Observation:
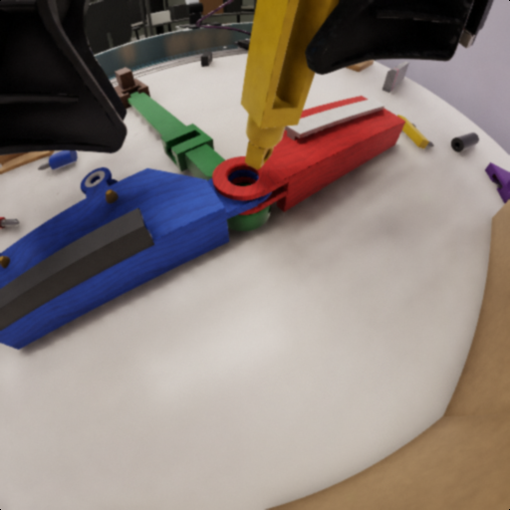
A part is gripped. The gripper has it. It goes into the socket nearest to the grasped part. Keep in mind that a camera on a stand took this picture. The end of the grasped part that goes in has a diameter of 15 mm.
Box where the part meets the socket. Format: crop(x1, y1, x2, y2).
crop(190, 60, 370, 240)
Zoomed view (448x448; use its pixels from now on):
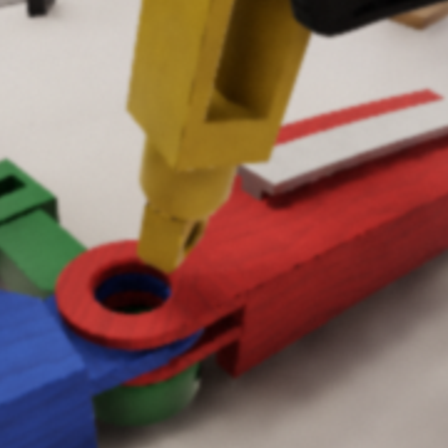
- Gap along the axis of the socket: 0.0103 m
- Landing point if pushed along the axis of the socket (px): (167, 288)
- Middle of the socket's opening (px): (132, 284)
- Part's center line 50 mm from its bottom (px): (216, 46)
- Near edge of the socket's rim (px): (131, 312)
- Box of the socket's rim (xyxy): [90, 259, 173, 312]
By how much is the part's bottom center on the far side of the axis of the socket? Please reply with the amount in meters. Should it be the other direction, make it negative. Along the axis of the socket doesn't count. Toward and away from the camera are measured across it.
-0.0014
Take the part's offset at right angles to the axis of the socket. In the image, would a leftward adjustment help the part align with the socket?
Yes
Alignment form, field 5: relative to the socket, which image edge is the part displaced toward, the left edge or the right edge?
Right edge
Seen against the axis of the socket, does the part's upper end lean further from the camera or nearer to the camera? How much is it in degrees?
Nearer, 4.2°
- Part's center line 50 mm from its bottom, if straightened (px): (176, 35)
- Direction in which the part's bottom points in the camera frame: [-0.15, 0.44, 0.89]
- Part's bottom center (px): (169, 253)
